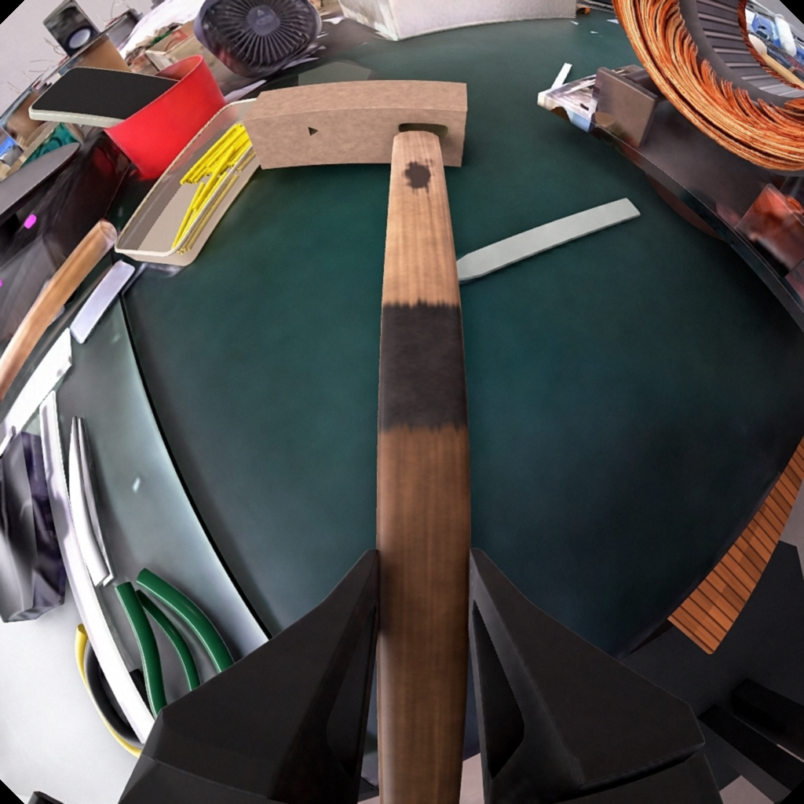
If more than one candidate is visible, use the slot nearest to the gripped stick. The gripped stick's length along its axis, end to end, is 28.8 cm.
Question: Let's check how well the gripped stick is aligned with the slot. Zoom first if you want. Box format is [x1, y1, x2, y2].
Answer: [350, 110, 480, 240]
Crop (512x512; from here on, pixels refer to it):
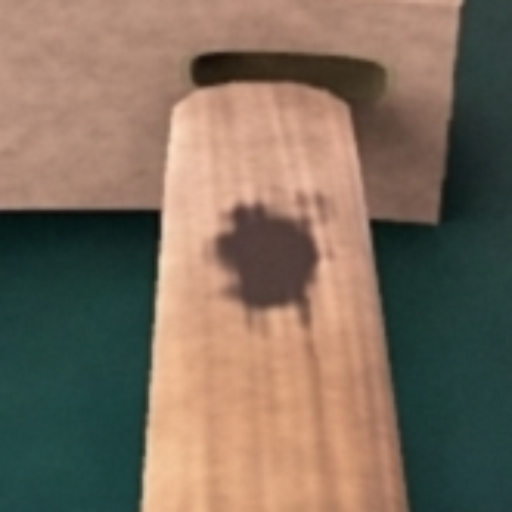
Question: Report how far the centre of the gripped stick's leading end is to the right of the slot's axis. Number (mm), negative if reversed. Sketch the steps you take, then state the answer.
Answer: Leading end at [260, 86], slot at [288, 74]
Gap along the axis ≈ 3.2 mm
Pushed straight in, it lands at [262, 73]
Its miss has a component of 26.4 px left
Scale that way ≈ 7.84 px/mm
Offset = 26.4 / 7.84 = 3.4 mm
Answer: -3.4
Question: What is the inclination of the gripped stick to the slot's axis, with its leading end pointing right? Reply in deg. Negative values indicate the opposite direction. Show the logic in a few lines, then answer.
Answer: Leading end at [260, 86]
50 mm back along its center line: [268, 329]
If it were straight, that would be at [225, 336]
The difference has a component of 42.5 px right
At about 9.45 px/mm, that's 42.5 / 9.45 = 4.5 mm
Its rear end leans asin(4.5 / 50) = 5° that way, so its leading end points left
Answer: -5
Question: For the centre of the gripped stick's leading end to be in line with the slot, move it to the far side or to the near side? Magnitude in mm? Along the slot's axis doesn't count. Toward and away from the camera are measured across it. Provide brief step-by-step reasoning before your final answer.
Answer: Leading end at [260, 86], slot at [288, 74]
Gap along the axis ≈ 3.2 mm
Pushed straight in, it lands at [262, 73]
Its miss has a component of 1.7 px to the far side
Scale that way ≈ 5.94 px/mm
Offset = 1.7 / 5.94 = 0.3 mm
Answer: Near side, 0.3 mm
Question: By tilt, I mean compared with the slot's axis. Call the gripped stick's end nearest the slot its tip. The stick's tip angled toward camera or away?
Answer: away
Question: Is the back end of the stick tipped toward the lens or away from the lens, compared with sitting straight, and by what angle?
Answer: Toward the lens, 2°
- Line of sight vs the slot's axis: 34°
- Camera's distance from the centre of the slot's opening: 20.9 cm
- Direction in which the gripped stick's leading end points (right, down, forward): [0.00, -0.96, 0.28]
